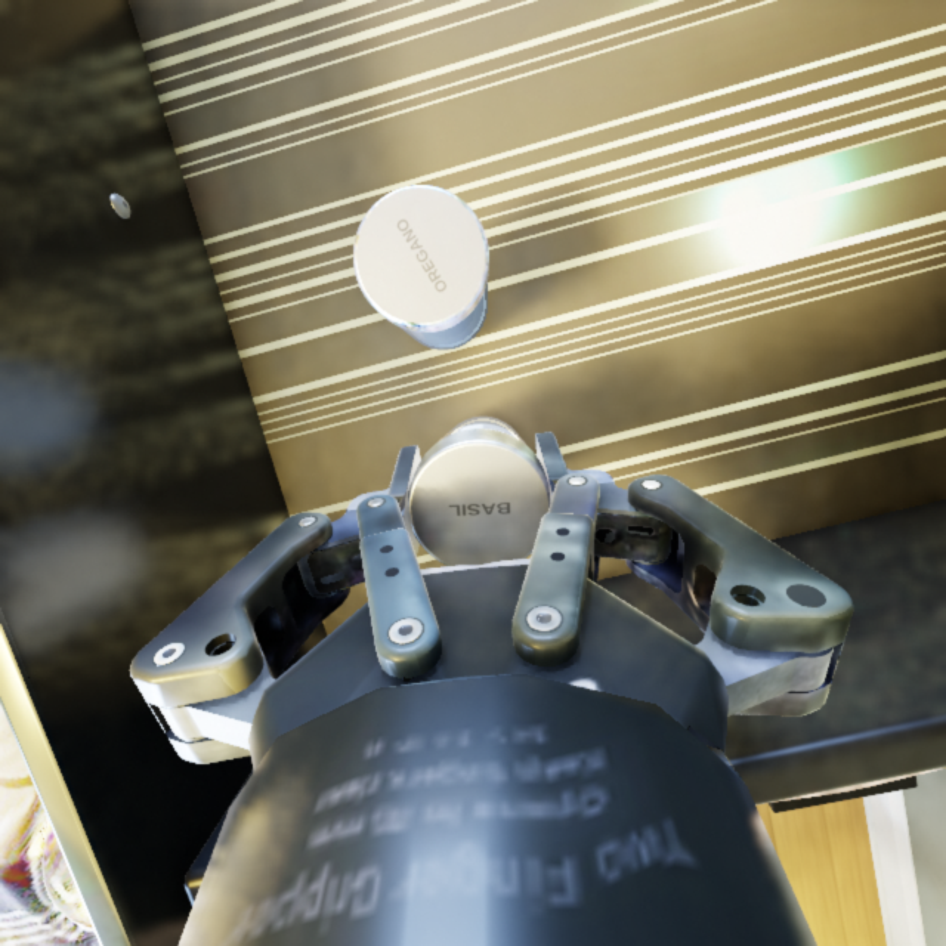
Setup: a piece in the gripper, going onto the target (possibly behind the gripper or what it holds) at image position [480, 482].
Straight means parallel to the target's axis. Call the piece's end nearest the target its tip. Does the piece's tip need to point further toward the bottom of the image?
Yes
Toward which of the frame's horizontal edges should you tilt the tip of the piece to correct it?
Toward the bottom edge
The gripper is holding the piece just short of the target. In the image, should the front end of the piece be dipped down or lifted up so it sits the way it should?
down
